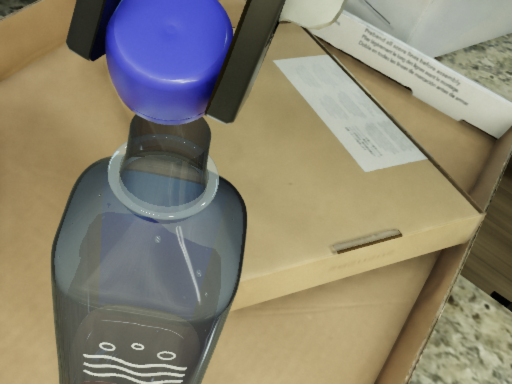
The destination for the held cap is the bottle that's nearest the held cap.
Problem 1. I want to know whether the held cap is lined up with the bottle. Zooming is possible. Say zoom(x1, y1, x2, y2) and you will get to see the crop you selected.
zoom(10, 0, 260, 250)
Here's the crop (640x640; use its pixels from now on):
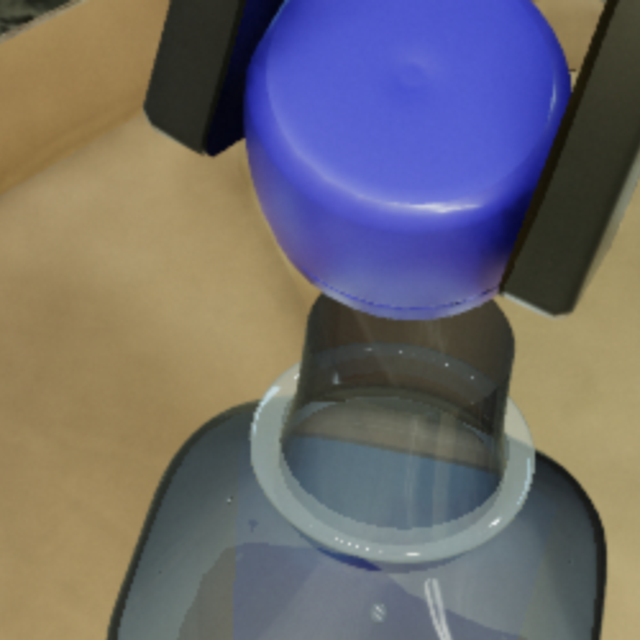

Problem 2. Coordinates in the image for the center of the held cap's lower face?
(410, 191)

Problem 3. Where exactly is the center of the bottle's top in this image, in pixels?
(412, 335)

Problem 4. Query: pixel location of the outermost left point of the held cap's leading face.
(264, 169)

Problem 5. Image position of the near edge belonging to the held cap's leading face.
(393, 323)

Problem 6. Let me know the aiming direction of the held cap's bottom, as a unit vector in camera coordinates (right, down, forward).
[-0.15, 0.28, 0.95]

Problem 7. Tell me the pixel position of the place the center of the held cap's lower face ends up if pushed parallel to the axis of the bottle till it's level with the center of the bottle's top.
(394, 304)

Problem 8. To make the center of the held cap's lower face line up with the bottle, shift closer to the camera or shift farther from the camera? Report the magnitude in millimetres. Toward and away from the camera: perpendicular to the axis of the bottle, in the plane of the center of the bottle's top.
Closer, 4.3 mm

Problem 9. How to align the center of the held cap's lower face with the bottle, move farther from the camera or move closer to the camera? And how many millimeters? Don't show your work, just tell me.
Closer, 4.3 mm

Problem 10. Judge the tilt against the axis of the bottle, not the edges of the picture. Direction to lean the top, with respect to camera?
Away from the camera.

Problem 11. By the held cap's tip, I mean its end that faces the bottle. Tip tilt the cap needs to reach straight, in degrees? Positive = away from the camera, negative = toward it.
-23°
